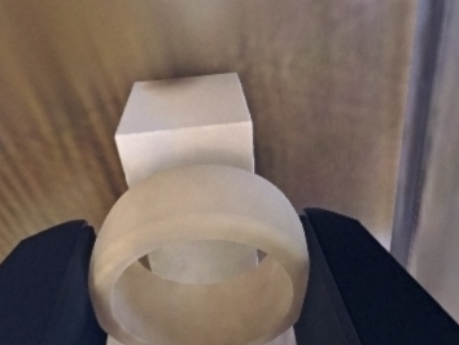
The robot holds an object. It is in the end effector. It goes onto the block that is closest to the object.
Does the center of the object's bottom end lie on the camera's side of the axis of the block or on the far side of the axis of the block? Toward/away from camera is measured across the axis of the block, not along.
Camera's side

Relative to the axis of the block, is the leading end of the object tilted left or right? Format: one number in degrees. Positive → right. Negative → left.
1

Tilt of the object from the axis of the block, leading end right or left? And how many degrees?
Right, 1 deg

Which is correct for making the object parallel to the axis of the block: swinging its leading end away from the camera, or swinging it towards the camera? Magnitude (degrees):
0 deg

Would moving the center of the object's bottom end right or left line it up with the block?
Left

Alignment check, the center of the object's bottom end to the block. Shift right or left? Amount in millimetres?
Left, 0.8 mm

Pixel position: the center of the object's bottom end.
(203, 236)

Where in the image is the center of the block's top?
(199, 228)

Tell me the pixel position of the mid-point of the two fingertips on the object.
(203, 253)

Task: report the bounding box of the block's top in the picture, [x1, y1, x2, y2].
[113, 121, 259, 305]

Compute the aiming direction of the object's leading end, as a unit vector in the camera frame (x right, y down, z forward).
[-0.08, -0.49, 0.87]

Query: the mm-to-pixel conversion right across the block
3.9

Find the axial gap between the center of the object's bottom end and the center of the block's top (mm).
9.8 mm

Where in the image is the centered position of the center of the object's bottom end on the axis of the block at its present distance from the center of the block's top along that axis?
(200, 260)

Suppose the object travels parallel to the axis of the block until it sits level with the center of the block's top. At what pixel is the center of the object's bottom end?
(202, 204)
